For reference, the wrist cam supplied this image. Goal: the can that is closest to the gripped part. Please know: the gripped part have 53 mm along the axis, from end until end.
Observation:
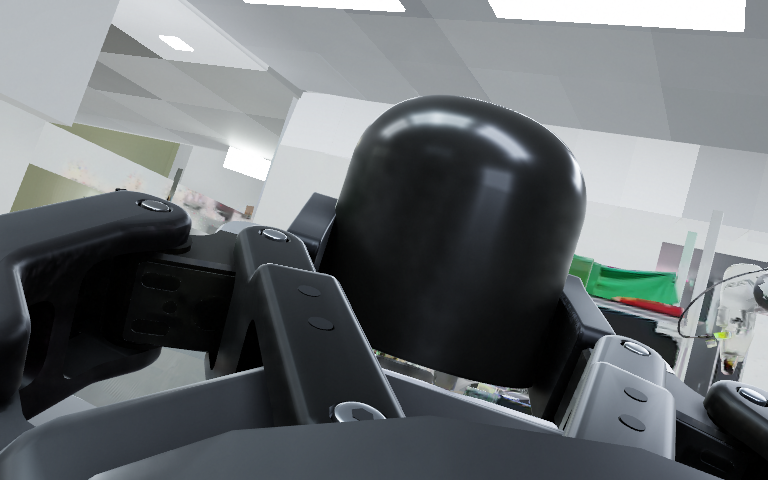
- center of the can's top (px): x=398, y=362
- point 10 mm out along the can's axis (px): x=411, y=318
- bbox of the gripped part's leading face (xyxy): [302, 305, 533, 388]
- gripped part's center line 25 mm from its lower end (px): x=451, y=235

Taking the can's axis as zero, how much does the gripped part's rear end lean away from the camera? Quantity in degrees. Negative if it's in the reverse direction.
-8

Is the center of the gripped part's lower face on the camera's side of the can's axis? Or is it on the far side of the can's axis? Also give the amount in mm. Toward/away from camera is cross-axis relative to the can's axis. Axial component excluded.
Hard to tell from this view: probably between 8.0 mm to the camera's side and 18.0 mm to the far side. A closer look or another angle would help.
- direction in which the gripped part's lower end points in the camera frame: [-0.30, 0.95, 0.01]
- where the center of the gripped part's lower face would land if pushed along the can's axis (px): x=409, y=366
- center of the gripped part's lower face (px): x=416, y=343
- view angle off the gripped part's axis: 82°
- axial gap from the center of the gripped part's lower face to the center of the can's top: 5.0 mm

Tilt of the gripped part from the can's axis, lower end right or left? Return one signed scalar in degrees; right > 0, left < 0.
-1

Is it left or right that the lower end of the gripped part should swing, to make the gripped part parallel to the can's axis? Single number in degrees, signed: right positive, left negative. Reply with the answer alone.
1
